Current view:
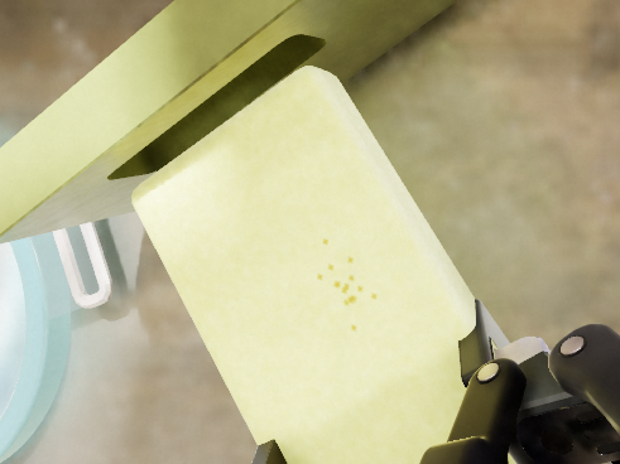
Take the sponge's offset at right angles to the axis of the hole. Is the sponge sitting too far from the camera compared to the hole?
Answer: Yes

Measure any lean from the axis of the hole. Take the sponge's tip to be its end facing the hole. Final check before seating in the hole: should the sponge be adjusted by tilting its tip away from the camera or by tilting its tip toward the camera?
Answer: It should be adjusted by tilting its tip 3° toward the camera.
